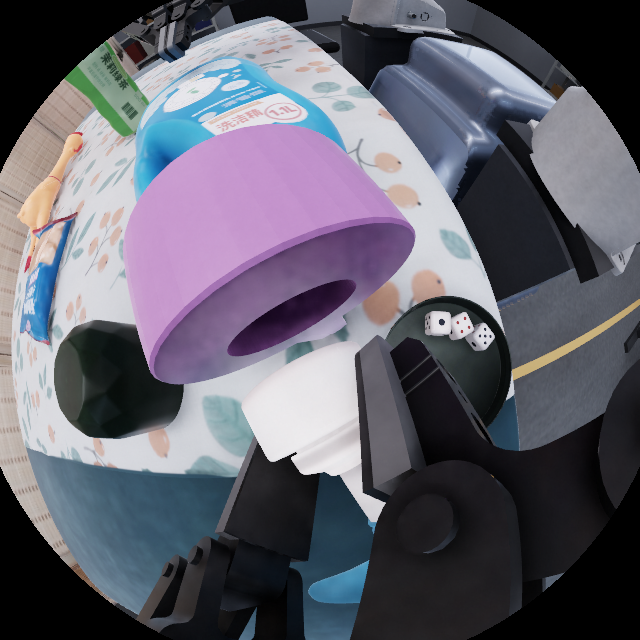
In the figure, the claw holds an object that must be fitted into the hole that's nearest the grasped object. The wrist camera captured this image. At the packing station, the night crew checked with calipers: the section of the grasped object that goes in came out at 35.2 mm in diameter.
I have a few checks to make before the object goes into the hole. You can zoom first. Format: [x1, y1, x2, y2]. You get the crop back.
[100, 220, 440, 560]
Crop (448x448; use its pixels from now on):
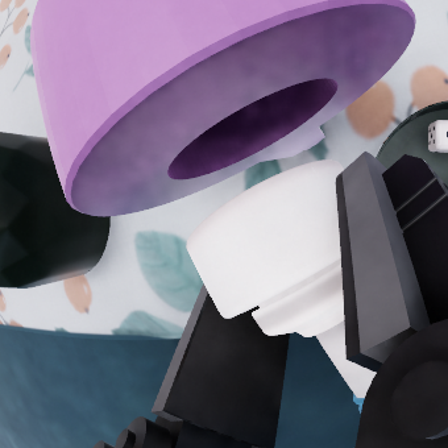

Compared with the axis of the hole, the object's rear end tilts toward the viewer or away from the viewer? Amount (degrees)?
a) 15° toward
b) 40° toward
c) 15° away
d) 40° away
a

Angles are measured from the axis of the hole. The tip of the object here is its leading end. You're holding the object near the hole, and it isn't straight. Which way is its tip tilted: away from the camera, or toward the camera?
away

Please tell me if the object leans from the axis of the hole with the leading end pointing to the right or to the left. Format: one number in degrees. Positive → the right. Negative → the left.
-1

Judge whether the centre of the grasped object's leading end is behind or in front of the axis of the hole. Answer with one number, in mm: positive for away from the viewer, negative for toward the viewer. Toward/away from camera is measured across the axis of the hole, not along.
3.9

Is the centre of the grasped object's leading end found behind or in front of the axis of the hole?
Behind
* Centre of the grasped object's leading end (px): (266, 211)
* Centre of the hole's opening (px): (255, 134)
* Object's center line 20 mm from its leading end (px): (318, 297)
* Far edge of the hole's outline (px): (260, 150)
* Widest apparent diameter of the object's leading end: 175 px
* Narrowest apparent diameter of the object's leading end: 48 px
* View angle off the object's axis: 75°
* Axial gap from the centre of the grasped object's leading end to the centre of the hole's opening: 14.2 mm
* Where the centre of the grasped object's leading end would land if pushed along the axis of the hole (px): (233, 151)
